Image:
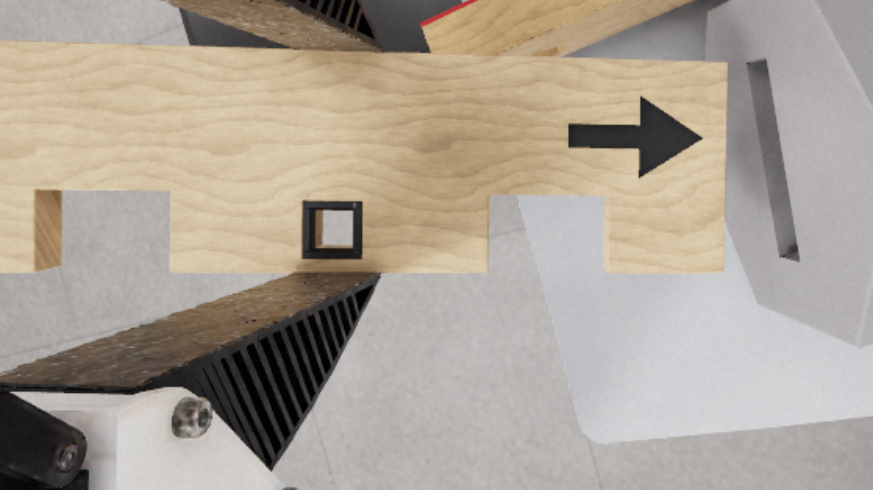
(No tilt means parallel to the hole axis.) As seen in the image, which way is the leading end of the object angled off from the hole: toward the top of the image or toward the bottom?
bottom

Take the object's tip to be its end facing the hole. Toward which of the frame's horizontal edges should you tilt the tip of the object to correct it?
Toward the top edge

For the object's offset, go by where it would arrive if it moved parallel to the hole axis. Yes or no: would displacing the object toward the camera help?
No

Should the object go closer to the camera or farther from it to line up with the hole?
Farther

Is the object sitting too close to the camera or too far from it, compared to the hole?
Too close

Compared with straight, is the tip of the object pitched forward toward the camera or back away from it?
The tip is pitched forward toward the camera.

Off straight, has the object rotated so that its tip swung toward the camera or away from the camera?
Toward the camera

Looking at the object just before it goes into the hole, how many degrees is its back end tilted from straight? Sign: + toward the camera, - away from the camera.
-6.1°

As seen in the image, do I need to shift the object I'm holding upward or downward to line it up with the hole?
downward
